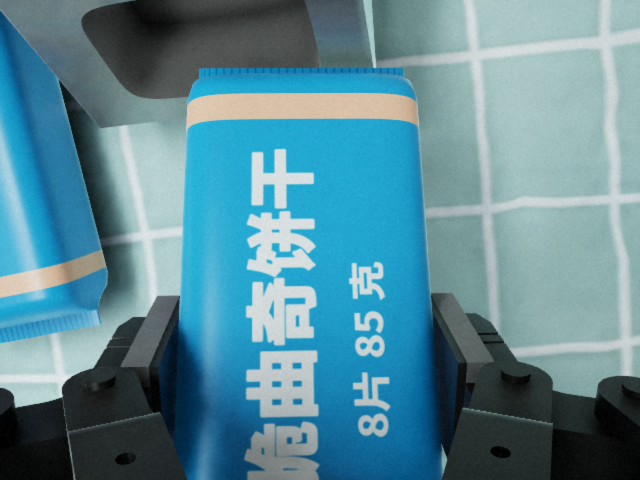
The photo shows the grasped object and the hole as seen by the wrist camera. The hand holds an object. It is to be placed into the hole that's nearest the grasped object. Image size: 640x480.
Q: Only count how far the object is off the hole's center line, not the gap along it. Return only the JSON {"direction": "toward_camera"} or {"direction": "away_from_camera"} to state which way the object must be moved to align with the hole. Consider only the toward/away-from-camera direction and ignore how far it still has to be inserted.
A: {"direction": "toward_camera"}
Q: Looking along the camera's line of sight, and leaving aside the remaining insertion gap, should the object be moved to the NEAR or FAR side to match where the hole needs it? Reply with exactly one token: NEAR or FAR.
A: NEAR
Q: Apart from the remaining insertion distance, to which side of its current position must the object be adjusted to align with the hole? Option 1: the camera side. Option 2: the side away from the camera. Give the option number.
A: 1
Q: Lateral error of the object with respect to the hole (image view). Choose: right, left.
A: Right
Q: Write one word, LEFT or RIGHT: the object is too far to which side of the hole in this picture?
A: RIGHT
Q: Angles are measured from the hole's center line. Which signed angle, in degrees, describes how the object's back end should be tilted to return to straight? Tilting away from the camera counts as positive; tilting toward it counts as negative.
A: -7°
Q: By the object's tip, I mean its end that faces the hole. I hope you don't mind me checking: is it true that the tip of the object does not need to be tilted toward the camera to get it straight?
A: Yes
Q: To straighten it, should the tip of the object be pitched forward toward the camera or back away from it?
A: The tip should be pitched back away from the camera.
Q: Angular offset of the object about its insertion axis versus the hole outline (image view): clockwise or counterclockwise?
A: clockwise
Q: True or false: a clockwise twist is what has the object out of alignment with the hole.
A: True
